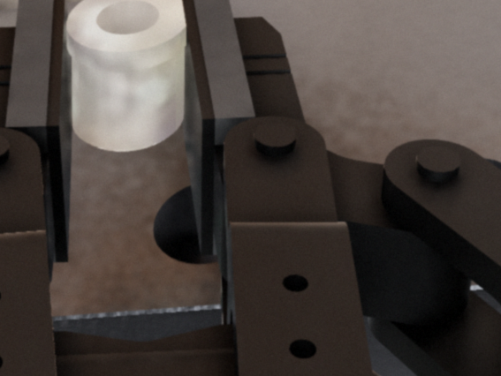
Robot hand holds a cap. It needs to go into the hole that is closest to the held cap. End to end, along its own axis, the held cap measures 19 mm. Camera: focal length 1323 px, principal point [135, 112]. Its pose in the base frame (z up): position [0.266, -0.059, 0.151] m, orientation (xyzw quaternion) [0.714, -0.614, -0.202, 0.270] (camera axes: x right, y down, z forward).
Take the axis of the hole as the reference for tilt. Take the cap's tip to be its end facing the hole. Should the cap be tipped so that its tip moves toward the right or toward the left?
Its tip should move toward the right.
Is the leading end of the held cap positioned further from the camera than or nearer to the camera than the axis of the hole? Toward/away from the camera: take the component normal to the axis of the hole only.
nearer
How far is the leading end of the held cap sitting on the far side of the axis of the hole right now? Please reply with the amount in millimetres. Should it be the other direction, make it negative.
-2.0
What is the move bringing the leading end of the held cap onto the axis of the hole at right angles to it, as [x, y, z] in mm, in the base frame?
[3.0, -8.5, -2.8]
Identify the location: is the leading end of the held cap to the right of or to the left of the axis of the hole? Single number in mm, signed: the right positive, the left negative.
-9.2
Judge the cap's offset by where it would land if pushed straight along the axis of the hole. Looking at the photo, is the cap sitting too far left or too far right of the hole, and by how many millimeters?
Too far left, 9.2 mm
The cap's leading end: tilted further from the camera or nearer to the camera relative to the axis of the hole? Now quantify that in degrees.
5° nearer
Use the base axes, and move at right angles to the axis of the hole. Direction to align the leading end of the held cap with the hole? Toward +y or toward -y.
-y
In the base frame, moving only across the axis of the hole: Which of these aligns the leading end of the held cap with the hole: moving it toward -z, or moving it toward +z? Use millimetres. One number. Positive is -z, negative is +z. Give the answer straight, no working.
2.8
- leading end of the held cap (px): [125, 125]
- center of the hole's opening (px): [208, 220]
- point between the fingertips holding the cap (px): [125, 68]
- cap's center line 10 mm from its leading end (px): [126, 67]
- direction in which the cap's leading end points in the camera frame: [-0.01, 0.83, 0.55]
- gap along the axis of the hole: 24.8 mm
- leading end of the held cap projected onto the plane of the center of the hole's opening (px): [153, 241]
